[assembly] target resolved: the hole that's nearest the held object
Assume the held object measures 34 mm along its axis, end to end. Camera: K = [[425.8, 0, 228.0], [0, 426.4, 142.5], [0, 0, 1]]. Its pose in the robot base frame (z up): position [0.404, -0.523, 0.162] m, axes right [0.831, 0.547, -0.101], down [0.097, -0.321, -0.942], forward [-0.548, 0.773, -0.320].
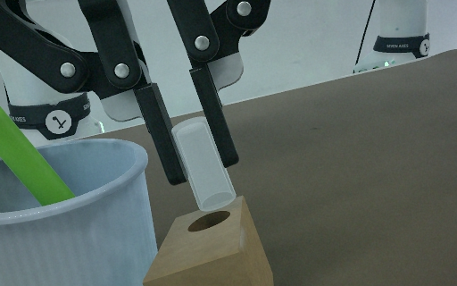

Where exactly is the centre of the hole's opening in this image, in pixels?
(208, 220)
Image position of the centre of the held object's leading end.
(217, 200)
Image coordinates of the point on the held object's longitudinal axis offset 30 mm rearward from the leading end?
(192, 133)
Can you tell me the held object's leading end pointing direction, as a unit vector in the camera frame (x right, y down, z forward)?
[0.31, 0.90, 0.31]
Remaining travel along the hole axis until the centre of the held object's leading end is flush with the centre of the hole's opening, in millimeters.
4.3 mm
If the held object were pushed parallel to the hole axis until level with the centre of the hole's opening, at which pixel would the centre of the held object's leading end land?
(221, 210)
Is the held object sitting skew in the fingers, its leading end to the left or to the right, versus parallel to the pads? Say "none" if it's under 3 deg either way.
none
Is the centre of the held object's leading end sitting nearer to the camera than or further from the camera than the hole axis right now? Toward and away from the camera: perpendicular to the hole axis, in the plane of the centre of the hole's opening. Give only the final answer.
Further
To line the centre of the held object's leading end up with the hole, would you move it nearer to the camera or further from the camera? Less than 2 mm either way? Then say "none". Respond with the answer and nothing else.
Nearer
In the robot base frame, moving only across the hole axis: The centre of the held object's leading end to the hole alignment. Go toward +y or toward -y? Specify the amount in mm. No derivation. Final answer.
-y, 9.2 mm
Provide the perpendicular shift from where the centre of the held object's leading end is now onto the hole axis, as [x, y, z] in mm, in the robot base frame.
[0.5, -9.2, 0.2]
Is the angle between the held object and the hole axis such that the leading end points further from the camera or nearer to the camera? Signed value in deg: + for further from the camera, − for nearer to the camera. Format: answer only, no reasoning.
9.7
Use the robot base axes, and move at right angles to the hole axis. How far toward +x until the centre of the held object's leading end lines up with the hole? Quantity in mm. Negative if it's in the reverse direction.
0.5
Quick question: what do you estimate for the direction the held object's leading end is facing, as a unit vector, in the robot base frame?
[0.18, 0.12, -0.98]
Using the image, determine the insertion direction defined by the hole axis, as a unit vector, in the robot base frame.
[0.30, 0.00, -0.95]
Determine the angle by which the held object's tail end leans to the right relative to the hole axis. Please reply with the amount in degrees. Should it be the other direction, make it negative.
0.2
